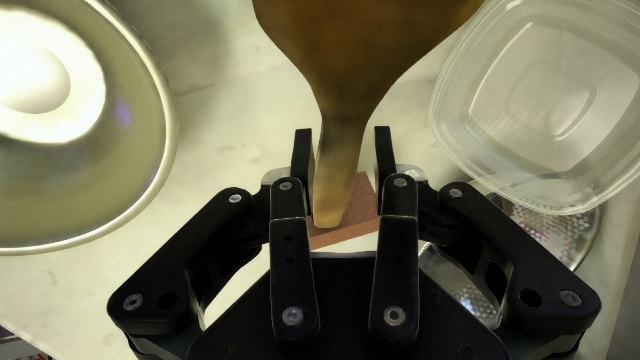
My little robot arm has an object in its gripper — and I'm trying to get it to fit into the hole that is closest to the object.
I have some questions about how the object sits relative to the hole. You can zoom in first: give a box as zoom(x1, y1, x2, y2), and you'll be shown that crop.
zoom(270, 150, 370, 250)
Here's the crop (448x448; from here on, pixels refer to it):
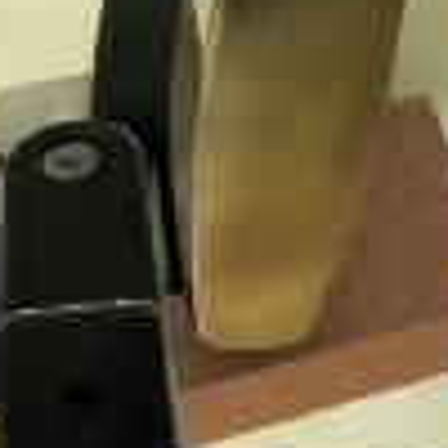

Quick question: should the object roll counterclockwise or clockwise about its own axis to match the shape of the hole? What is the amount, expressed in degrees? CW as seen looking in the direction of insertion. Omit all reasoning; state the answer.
counterclockwise, 15 deg

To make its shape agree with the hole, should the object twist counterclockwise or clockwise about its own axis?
counterclockwise

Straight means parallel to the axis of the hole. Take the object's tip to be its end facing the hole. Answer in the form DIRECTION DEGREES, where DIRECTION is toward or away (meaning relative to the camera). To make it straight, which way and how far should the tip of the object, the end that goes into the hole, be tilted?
toward 9

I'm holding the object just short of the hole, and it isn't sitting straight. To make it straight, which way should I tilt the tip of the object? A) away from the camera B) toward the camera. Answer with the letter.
B

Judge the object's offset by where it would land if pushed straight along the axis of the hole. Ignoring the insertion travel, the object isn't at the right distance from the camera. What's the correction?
Move it farther from the camera.

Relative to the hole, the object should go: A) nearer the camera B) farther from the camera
B
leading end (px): (252, 325)
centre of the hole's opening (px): (257, 295)
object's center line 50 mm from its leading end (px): (266, 248)
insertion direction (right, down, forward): [-0.04, 0.48, 0.87]
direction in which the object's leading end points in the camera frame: [-0.03, 0.34, 0.94]
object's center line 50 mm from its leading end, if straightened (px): (269, 203)
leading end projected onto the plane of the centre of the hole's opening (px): (251, 329)
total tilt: 9 deg
